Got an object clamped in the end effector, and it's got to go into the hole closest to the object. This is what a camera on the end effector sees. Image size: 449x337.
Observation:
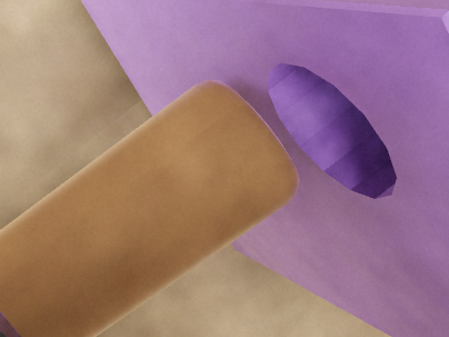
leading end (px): [261, 129]
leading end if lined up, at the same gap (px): [303, 150]
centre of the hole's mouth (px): [328, 131]
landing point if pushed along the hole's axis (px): [284, 111]
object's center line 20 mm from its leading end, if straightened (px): [134, 226]
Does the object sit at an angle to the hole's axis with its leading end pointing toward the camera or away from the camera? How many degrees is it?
11 degrees toward
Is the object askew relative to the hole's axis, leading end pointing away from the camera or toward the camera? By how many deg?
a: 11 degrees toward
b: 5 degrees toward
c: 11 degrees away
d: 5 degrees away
a
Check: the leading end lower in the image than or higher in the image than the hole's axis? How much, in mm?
5.1 mm higher
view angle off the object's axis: 81 degrees
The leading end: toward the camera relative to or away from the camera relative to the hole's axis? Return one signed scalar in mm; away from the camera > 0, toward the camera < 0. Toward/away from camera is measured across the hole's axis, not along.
+6.0
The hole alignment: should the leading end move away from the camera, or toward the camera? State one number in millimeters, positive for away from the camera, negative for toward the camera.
-6.0
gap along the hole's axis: 3.6 mm
